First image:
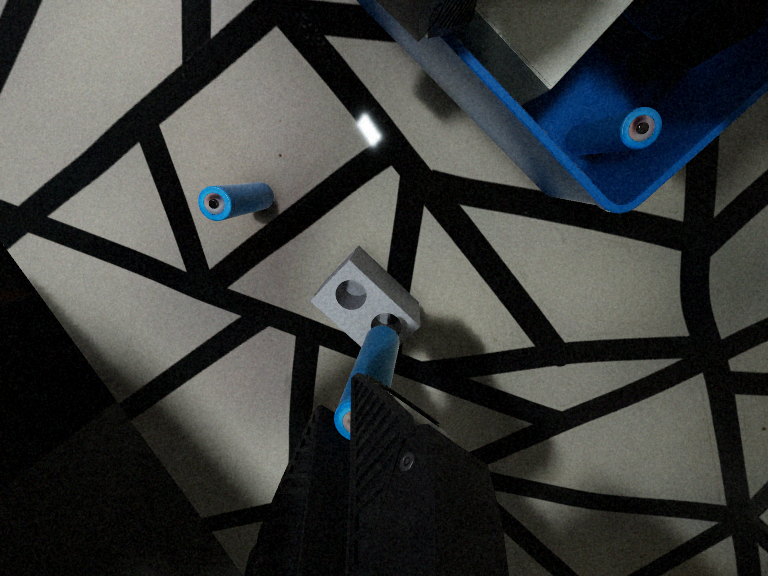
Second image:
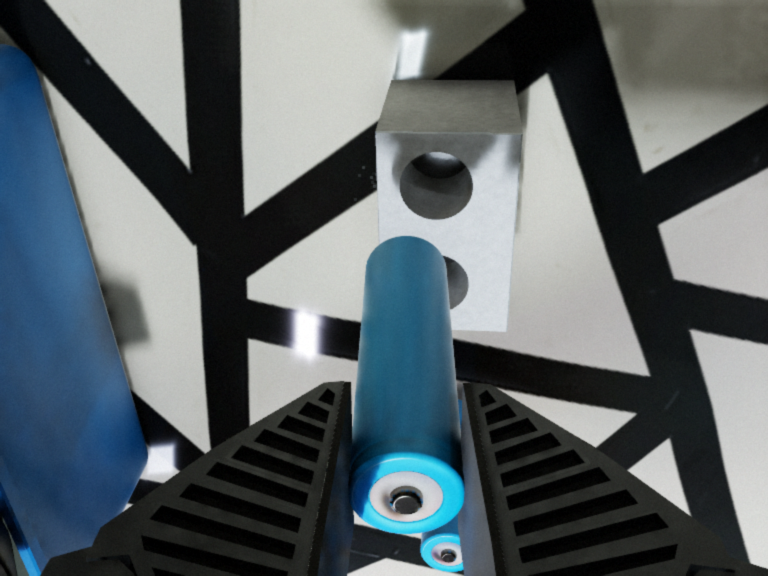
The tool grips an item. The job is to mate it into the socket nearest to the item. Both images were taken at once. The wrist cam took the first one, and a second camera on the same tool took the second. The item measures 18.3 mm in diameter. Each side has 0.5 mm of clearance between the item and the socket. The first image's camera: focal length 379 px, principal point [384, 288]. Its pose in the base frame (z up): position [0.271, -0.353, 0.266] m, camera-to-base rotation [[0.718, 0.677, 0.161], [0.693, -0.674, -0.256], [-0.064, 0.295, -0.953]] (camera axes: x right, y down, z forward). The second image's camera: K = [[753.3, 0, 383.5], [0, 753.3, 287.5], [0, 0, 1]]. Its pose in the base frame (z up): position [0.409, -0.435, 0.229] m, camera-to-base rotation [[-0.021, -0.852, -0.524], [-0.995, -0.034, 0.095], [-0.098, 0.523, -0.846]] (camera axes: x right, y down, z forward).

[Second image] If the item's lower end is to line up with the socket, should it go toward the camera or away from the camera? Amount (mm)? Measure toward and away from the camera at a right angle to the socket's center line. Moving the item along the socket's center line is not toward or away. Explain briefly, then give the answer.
The second image: leading end at [405, 269], socket at [436, 186]
The first image: leading end at [382, 340], socket at [386, 327]
Let g be the gap along the axis, d the offset away from the second image's camera, and s the offset to the right in the second image
s ≈ -4.8 mm
In the second image it looks 19.2 mm out along the axis: 0.41 g + 0.91 d + 0.03 s = 19.2
In the first image it looks 7.3 mm out along the axis: 0.4 g - 0.62 d + 0.68 s = 7.3
Solving: g = 35.0 mm, d = 5.5 mm
Answer: toward, 5.5 mm

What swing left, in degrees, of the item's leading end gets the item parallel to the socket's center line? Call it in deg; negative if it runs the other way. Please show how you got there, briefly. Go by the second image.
Leading end at [405, 269]
50 mm back along its center line: [406, 422]
If it were straight, that would be at [384, 415]
The difference has a component of 22.3 px right
At about 5.82 px/mm, that's 22.3 / 5.82 = 3.8 mm
Its rear end leans asin(3.8 / 50) = 4° that way, so its leading end points left
Answer: -4

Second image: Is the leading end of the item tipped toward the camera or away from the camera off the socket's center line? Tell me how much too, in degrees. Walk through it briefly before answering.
If it were straight, the item would be seen about 31° from end-on
It's seen about 32° from end-on
Its rear end leans 32 - 31 = 1° away from the camera, so its leading end points toward the camera
Answer: toward, 1 deg

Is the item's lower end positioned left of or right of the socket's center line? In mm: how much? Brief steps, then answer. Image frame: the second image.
Leading end at [405, 269], socket at [436, 186]
Gap along the axis ≈ 35.2 mm
Pushed straight in, it lands at [415, 203]
Its miss has a component of 18.2 px left
Scale that way ≈ 3.77 px/mm
Offset = 18.2 / 3.77 = 4.8 mm
Answer: left, 4.8 mm
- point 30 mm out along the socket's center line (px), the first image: [382, 348]
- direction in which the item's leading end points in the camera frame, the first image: [0.13, -0.33, 0.94]
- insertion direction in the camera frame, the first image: [0.06, -0.30, 0.95]
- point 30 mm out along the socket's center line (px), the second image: [430, 240]
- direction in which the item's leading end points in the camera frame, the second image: [0.02, -0.55, 0.84]
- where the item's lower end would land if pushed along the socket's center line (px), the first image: [386, 316]

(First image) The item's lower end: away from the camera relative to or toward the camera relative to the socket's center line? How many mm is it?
toward, 7.2 mm

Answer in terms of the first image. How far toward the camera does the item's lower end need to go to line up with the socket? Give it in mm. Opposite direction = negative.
-7.2
